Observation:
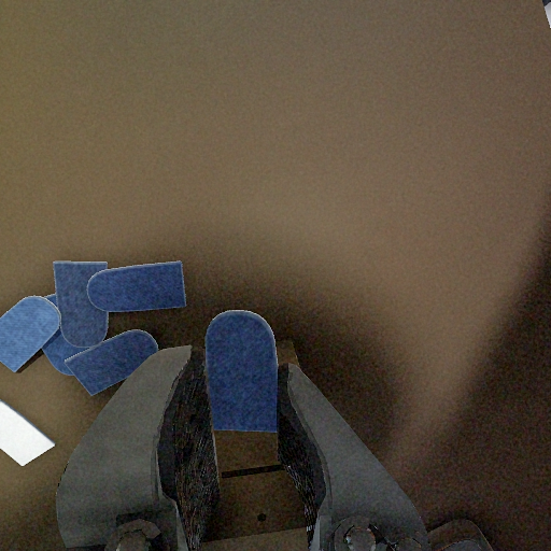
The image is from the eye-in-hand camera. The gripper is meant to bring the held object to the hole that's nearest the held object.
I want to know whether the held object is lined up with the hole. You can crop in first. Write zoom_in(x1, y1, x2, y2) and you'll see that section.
zoom_in(130, 300, 380, 550)
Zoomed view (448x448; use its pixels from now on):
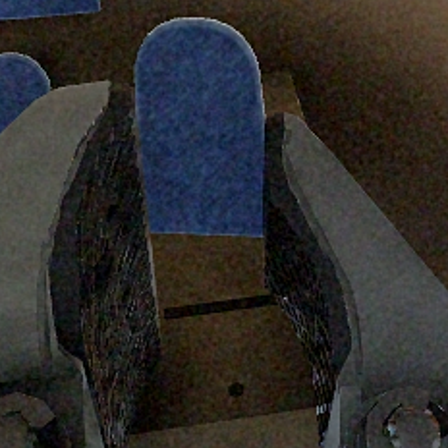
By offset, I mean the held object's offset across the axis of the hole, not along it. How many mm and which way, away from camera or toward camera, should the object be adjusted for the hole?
2.3 mm away from the camera.
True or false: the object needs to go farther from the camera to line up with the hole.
True
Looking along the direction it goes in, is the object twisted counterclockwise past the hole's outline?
No.
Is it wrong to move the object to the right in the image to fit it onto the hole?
No
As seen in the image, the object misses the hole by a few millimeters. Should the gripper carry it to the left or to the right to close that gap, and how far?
To the right, 1.5 mm
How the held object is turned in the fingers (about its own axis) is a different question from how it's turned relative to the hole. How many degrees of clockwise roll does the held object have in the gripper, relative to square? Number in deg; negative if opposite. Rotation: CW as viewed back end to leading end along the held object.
11
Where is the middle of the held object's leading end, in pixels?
(209, 231)
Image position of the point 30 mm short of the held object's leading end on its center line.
(196, 63)
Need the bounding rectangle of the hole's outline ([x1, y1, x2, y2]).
[163, 292, 286, 320]
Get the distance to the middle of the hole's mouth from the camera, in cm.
16.1 cm
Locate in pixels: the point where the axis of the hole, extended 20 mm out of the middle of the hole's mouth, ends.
(217, 207)
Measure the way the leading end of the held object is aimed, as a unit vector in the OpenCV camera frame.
[0.04, 0.92, 0.40]
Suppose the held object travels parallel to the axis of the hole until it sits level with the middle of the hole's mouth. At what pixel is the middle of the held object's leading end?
(216, 317)
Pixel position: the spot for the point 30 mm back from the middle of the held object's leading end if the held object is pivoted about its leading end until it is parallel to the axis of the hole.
(194, 62)
